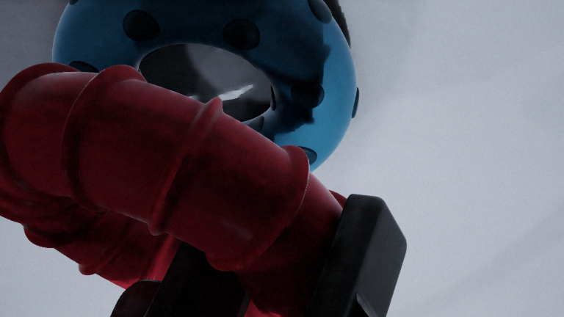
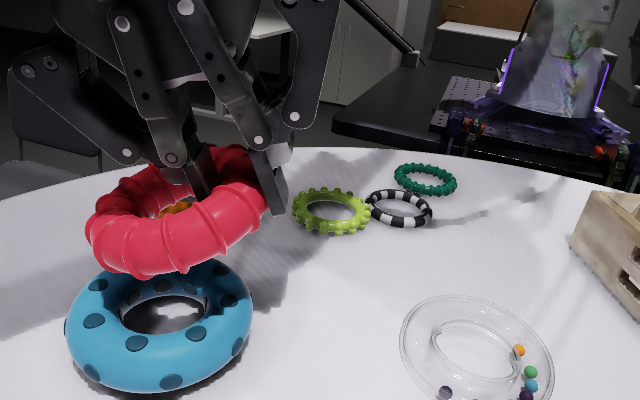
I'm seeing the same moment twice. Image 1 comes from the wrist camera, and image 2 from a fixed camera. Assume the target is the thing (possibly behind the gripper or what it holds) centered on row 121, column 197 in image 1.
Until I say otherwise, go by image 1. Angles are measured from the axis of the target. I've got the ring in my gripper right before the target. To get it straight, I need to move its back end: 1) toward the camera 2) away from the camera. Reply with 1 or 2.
1
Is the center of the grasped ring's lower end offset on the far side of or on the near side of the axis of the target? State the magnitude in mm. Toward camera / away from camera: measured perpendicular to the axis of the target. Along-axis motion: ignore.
near side, 19.6 mm
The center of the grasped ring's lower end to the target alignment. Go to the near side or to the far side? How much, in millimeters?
far side, 19.6 mm
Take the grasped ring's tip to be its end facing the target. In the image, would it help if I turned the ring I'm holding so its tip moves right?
No
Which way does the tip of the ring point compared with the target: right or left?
Right
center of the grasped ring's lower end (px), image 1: [195, 171]
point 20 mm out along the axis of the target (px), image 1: [186, 170]
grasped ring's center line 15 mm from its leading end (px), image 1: [168, 223]
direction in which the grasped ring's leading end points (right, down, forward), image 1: [0.36, -0.82, 0.45]
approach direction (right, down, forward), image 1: [0.08, -0.75, 0.66]
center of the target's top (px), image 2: [163, 291]
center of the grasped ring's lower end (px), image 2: [193, 225]
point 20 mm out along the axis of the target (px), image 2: [161, 261]
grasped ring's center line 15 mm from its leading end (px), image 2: [182, 202]
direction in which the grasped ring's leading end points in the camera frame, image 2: [0.24, 0.82, 0.53]
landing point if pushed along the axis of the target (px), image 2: [195, 277]
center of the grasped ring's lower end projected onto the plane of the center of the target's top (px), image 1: [216, 77]
